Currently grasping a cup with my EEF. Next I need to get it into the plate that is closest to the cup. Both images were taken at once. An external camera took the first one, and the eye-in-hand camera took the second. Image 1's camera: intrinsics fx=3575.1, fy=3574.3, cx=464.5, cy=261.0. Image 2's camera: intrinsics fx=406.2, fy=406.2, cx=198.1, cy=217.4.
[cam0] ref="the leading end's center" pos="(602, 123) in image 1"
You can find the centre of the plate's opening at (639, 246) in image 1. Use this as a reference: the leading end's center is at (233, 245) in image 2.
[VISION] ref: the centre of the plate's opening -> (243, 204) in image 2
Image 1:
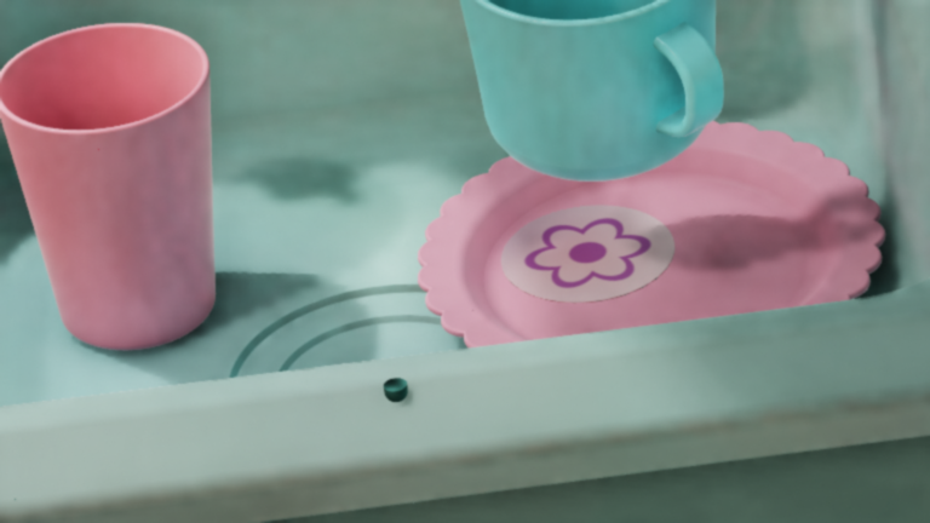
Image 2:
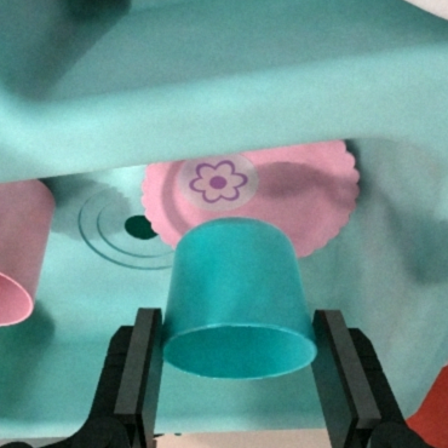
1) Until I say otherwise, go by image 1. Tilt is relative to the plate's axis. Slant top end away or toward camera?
away
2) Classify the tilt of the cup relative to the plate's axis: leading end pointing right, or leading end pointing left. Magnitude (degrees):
1° right
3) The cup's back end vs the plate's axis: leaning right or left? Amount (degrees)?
1° left
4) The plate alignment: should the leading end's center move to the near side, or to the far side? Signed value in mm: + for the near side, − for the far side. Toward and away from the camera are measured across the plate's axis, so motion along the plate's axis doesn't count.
4
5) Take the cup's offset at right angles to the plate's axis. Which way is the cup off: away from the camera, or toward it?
away
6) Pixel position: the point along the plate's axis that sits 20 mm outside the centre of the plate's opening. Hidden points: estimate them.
(632, 158)
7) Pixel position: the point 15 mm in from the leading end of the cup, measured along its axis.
(595, 60)
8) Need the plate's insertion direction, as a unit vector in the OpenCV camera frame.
[0.10, 0.83, 0.55]
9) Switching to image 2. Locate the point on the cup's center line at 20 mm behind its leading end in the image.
(235, 293)
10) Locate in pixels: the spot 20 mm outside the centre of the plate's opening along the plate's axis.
(246, 239)
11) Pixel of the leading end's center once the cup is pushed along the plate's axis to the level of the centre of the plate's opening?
(231, 198)
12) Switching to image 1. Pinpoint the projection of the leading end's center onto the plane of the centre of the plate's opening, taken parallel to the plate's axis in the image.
(612, 237)
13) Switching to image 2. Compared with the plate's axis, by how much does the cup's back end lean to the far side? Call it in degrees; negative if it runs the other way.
6
